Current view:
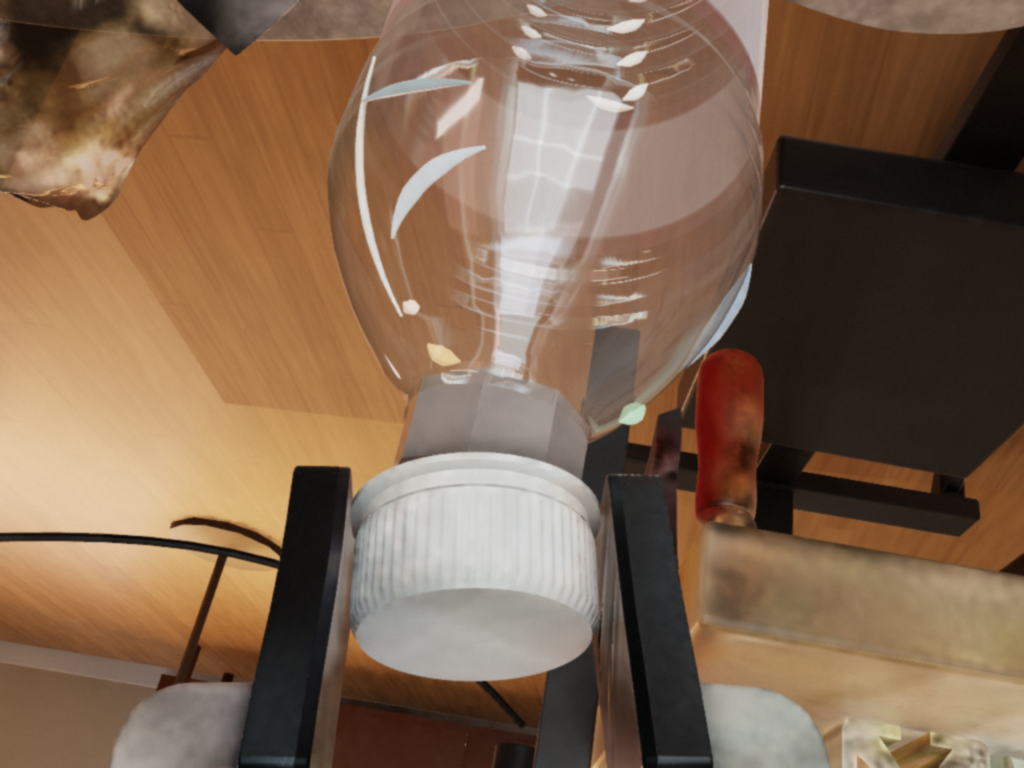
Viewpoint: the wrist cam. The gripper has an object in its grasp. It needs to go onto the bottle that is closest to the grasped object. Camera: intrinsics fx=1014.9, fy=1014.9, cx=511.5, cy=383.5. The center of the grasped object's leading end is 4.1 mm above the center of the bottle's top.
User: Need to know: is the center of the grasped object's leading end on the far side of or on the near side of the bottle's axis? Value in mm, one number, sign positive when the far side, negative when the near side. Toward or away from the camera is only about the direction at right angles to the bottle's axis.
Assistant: -2.9
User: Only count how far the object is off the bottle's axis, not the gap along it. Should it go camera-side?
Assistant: No.
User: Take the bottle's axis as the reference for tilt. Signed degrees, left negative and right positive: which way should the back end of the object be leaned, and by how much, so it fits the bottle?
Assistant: -10°
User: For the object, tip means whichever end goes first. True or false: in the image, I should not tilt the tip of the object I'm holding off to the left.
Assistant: True
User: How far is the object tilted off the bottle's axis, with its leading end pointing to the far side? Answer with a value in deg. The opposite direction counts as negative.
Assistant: 7
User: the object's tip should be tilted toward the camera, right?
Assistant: yes
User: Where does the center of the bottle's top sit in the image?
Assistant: (480, 497)
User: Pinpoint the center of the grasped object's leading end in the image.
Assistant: (475, 517)
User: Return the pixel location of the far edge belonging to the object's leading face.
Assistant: (466, 573)
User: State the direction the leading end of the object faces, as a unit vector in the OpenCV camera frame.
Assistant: [-0.02, -0.80, 0.59]
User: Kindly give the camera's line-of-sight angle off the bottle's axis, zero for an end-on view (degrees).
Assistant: 66 degrees
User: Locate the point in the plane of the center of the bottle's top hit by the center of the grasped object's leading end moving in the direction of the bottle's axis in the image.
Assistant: (481, 487)
